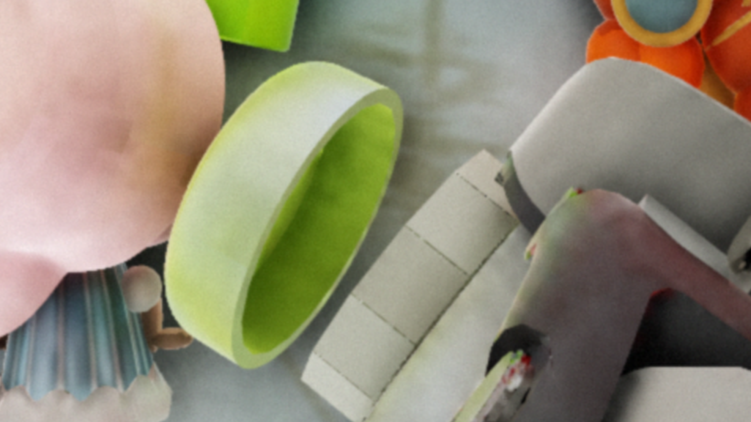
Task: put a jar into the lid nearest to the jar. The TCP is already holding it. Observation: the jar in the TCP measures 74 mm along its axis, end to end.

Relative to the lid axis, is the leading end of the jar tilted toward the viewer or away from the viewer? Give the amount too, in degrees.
toward, 6°
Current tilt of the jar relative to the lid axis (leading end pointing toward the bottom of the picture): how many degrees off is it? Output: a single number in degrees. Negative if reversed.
-10
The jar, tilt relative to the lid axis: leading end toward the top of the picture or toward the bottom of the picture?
up
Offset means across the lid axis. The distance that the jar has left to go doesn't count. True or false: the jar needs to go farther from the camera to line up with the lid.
True
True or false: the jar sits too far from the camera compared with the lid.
False
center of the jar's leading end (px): [397, 266]
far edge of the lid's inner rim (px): [355, 248]
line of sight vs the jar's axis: 83°
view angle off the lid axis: 73°
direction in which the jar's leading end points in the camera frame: [-0.78, -0.62, 0.08]
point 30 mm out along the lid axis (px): [513, 334]
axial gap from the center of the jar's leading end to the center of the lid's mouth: 14 mm
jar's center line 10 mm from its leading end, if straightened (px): [465, 303]
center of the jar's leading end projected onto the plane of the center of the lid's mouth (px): [303, 215]
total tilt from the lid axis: 12°
